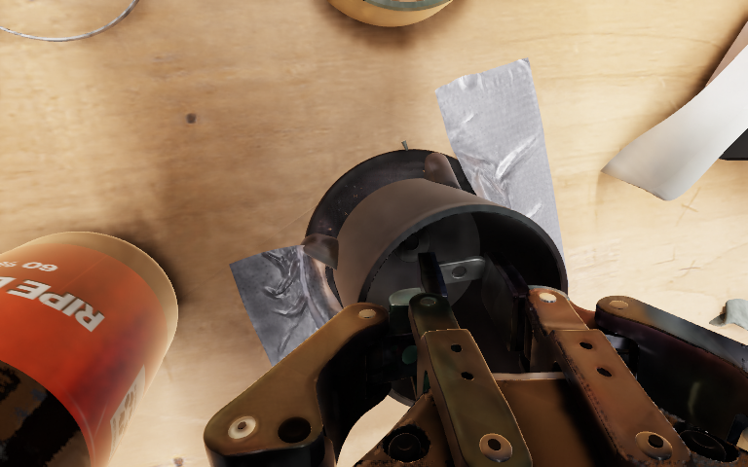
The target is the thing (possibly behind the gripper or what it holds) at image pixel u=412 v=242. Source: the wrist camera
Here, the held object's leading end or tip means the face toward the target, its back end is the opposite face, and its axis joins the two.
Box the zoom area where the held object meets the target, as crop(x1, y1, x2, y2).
crop(380, 180, 510, 310)
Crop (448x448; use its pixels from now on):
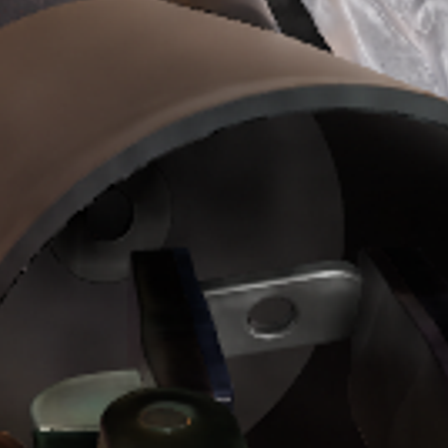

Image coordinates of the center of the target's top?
x=111, y=216

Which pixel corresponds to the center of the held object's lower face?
x=267, y=303

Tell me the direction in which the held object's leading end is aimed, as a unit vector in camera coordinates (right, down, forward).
[0.00, -0.47, 0.88]

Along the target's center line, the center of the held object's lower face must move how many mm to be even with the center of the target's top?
33.8 mm

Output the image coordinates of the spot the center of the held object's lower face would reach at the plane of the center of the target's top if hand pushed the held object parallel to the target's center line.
x=172, y=226

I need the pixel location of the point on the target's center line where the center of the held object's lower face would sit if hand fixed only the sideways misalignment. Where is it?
x=195, y=292

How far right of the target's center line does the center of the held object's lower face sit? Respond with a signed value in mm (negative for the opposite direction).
+9.1

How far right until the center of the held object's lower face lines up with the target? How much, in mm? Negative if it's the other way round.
-9.1

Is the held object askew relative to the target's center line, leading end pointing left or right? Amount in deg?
11.7° right

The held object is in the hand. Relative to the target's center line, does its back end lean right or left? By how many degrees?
11.7° left

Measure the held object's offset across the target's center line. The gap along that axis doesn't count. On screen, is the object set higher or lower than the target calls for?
lower

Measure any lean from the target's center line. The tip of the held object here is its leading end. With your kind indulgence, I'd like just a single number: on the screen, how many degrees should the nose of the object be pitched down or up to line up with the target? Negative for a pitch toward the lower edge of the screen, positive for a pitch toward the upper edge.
-13.7°

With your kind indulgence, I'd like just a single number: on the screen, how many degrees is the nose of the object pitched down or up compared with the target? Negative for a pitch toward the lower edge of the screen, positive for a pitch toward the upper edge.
+13.7°
